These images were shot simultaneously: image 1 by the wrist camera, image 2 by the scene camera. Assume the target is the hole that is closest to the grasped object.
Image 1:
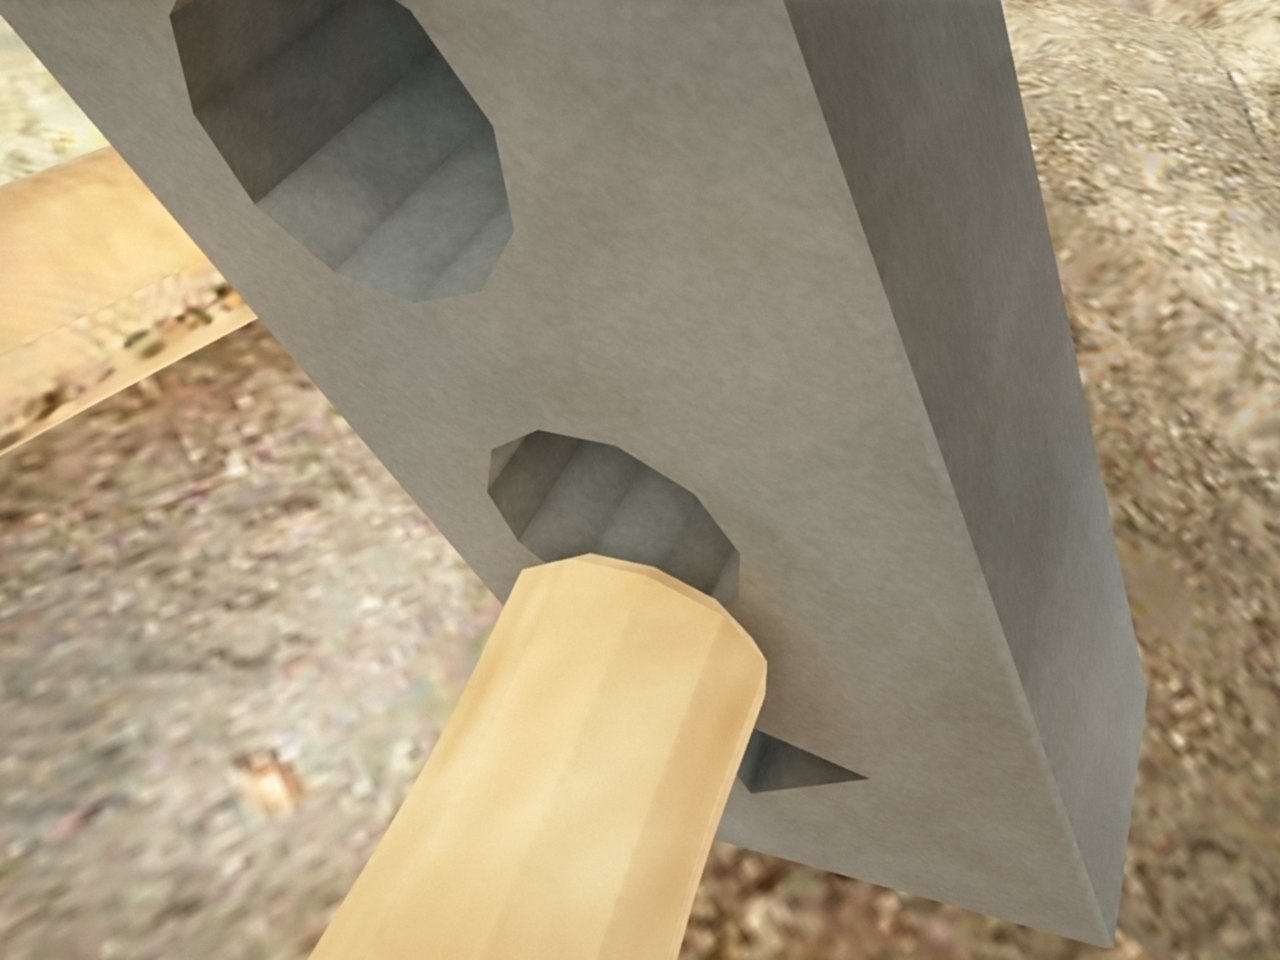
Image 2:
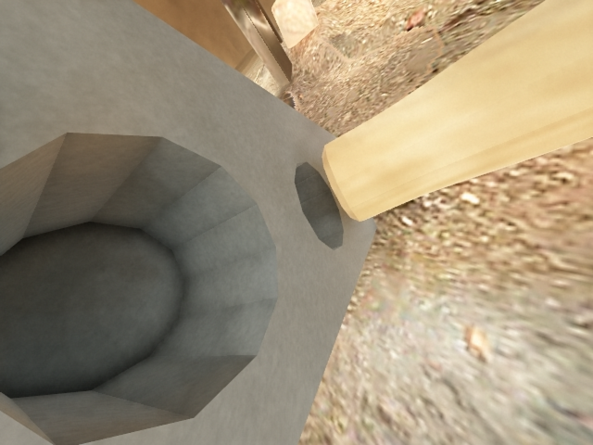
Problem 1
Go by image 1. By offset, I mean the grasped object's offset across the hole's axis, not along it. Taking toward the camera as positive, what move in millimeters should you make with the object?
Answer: 3.7 mm
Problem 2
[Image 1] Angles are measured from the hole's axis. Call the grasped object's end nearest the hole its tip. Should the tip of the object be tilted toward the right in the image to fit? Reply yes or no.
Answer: yes
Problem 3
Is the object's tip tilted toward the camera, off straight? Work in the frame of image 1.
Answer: Yes.
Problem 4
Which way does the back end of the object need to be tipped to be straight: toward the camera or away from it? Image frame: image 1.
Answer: The back end needs to be tipped toward the camera.
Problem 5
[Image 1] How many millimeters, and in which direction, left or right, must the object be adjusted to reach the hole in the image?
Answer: 9.0 mm, left
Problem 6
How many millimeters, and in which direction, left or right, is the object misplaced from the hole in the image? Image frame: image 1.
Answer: 9.0 mm, right
